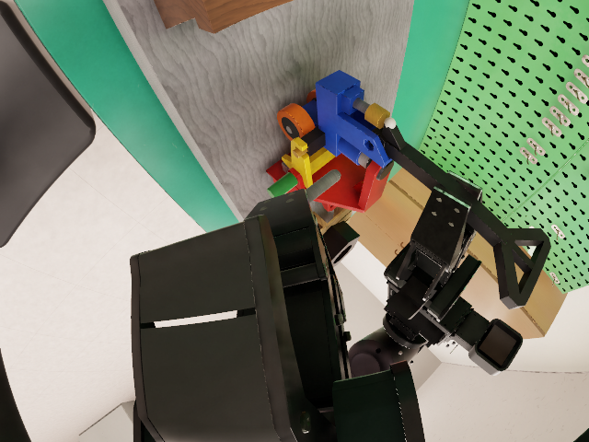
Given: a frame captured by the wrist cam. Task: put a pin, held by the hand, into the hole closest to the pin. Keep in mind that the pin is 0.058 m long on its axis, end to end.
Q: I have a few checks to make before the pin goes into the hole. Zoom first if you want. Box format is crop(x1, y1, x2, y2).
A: crop(290, 120, 410, 240)
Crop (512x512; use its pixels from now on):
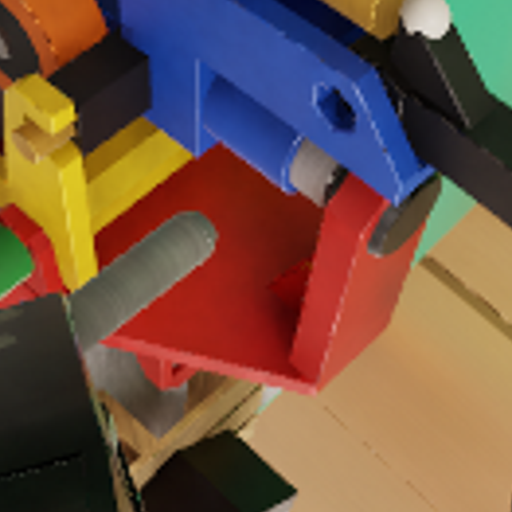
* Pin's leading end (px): (202, 227)
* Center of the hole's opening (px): (334, 109)
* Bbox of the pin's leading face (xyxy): [185, 207, 220, 247]
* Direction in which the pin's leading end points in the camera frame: [0.75, -0.60, 0.28]
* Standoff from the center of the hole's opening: 37 mm
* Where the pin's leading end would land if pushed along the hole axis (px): (362, 103)
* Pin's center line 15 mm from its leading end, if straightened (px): (129, 285)

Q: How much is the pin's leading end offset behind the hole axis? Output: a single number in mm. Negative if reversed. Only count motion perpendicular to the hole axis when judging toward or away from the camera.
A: -8

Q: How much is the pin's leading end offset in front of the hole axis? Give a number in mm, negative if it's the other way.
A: 8

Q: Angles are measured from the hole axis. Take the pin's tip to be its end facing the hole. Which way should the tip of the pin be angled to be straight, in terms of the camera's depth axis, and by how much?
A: Toward the camera, 5°

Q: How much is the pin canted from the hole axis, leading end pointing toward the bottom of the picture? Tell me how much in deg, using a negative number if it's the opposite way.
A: 0
